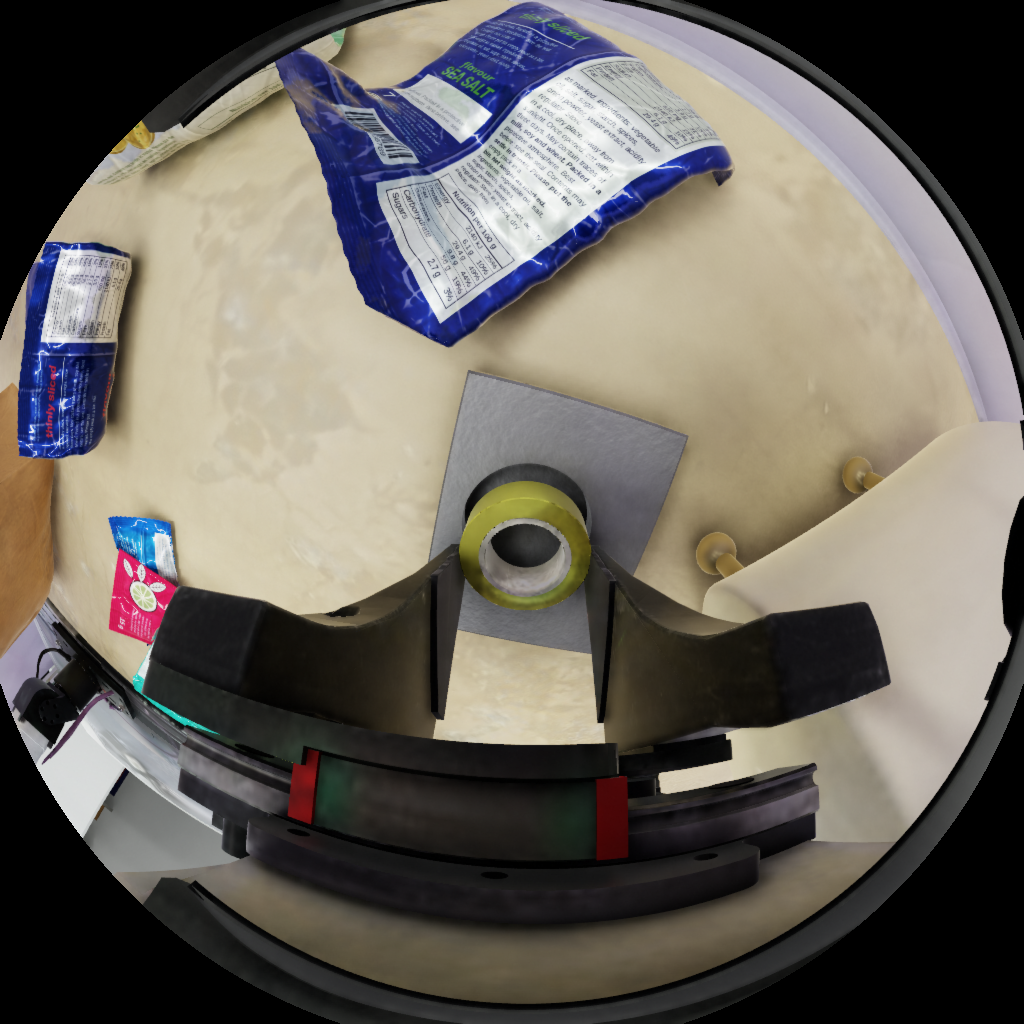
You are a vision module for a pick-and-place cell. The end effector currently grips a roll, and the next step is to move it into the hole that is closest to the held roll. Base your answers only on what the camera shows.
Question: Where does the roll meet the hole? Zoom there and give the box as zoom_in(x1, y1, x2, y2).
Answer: zoom_in(440, 410, 660, 630)
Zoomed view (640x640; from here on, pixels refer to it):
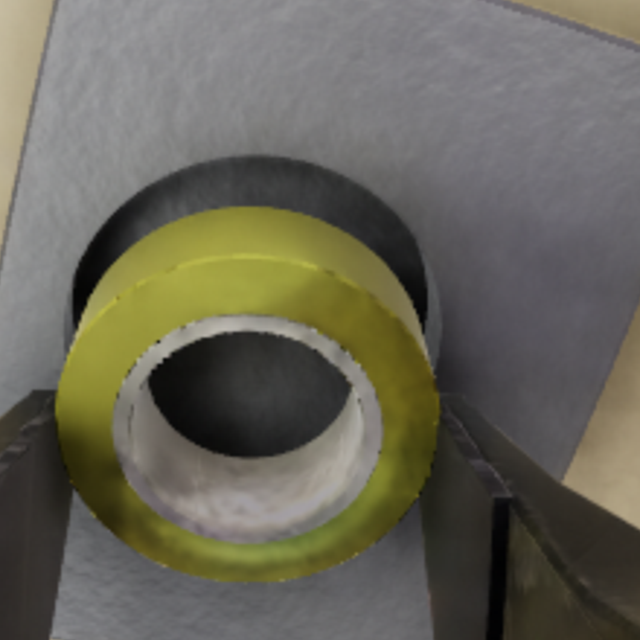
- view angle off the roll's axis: 29°
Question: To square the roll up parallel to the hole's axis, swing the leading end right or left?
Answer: left
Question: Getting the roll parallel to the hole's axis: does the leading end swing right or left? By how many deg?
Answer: left, 3°
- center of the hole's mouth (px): [253, 340]
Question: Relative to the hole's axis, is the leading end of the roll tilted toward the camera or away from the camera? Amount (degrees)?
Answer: toward, 3°
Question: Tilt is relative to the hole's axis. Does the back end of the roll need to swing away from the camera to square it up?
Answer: No
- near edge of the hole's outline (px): [237, 156]
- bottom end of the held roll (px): [249, 371]
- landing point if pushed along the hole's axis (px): [249, 362]
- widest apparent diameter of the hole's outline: 377 px
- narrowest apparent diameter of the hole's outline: 344 px
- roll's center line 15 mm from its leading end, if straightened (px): [253, 422]
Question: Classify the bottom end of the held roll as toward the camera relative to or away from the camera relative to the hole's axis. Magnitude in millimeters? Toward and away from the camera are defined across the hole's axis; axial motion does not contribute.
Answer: away, 3 mm
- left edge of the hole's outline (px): [65, 356]
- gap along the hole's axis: 3 mm
